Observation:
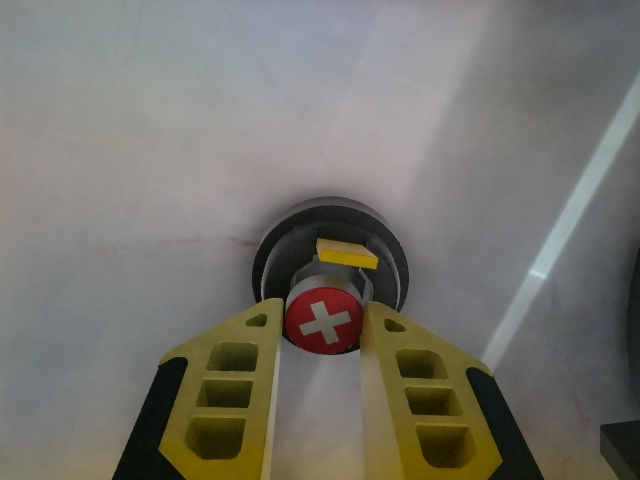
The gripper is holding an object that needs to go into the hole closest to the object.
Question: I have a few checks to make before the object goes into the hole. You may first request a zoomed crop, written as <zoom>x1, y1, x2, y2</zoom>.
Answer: <zoom>190, 160, 420, 390</zoom>
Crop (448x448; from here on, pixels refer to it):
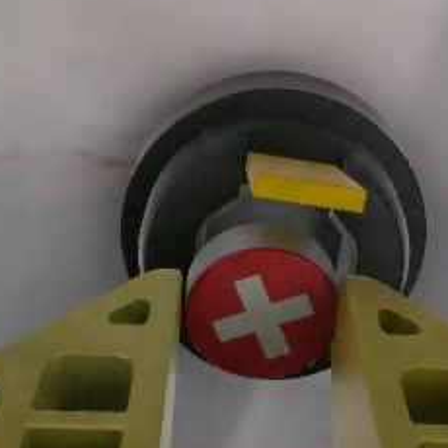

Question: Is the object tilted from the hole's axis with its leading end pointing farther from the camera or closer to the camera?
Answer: closer

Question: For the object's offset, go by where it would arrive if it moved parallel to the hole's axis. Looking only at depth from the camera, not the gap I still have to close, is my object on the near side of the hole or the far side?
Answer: It's on the near side.

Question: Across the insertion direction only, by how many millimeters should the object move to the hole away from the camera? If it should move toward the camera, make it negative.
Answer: +4.2 mm

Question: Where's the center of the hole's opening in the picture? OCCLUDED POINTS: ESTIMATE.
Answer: (272, 277)

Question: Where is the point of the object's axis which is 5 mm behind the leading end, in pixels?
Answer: (262, 305)

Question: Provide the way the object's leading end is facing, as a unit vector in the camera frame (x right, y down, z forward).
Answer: [-0.02, -0.44, 0.90]

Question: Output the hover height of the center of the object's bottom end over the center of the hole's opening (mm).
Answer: 12.2

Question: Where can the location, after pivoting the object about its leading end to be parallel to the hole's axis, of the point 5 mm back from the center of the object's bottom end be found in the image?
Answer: (261, 301)

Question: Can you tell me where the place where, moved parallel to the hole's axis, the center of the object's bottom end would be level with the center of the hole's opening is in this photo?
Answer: (261, 253)
